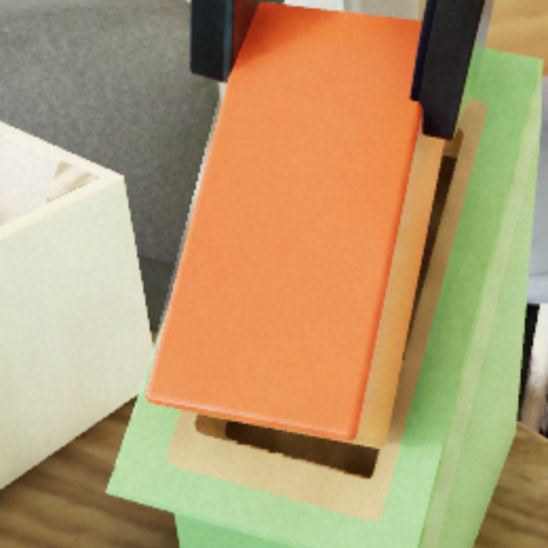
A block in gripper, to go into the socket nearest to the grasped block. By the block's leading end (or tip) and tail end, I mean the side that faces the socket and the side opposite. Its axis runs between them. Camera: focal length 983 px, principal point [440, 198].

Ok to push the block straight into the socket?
Not yet. Roll the block 4 degrees clockwise, as seen from its tail end. Shift the block 0.9 mm to the left and 3.5 mm toward the bottom of the picture. Then push it straight in.
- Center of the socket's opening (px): [333, 275]
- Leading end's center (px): [336, 251]
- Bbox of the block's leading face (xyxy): [208, 76, 454, 450]
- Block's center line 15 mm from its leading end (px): [315, 227]
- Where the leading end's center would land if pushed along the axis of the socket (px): [339, 255]
